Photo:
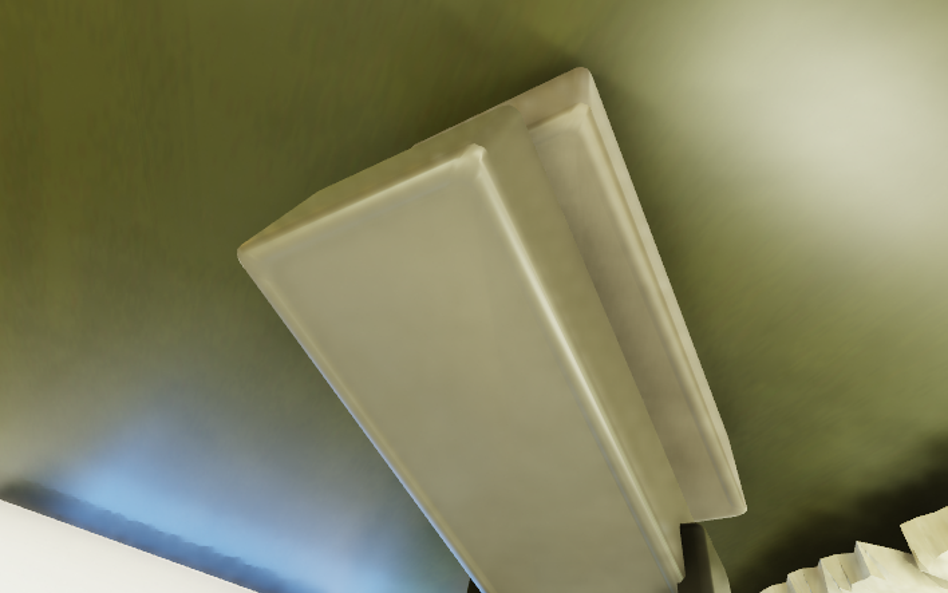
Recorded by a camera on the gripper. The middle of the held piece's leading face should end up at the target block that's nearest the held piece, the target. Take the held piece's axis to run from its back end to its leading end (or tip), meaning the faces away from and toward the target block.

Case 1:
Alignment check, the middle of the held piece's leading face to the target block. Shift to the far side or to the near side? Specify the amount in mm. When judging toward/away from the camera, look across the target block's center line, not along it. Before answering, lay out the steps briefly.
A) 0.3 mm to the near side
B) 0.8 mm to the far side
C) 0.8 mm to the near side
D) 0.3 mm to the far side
Leading end at (540, 403), target block at (593, 385)
Gap along the axis ≈ 7.5 mm
Pushed straight on, it lands at (542, 380)
Its miss has a component of 2.2 px to the near side
Scale that way ≈ 2.91 px/mm
Offset = 2.2 / 2.91 = 0.8 mm
So: B

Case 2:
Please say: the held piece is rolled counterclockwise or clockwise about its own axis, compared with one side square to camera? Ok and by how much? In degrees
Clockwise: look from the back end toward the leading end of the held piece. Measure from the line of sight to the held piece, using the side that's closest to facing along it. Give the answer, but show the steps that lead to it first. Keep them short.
Across its leading end, its midline runs from (456, 422) to (636, 381)
Square to the camera, that would run from (445, 383) to (638, 423)
So it's rolled about 31° counterclockwise
So: 31° counterclockwise

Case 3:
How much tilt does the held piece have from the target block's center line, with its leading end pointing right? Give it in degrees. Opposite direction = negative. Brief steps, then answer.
Leading end at (540, 403)
20 mm back along its center line: (527, 469)
If it were straight, that would be at (533, 476)
The difference has a component of 5.7 px left
At about 4.92 px/mm, that's 5.7 / 4.92 = 1.2 mm
Its back end leans asin(1.2 / 20) = 3° that way, so its leading end points right
So: 3

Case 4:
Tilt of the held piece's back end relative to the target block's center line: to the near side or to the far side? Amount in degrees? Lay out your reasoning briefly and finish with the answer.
If it were straight, the held piece would be seen about 48° from end-on
It's seen about 42° from end-on
Its back end leans 48 - 42 = 6° to the near side, so its leading end points to the far side
So: 6° to the near side
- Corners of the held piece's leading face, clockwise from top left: (312, 193), (516, 98), (712, 562), (553, 577)
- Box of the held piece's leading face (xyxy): [312, 98, 712, 577]
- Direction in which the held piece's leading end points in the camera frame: [0.19, -0.51, 0.84]
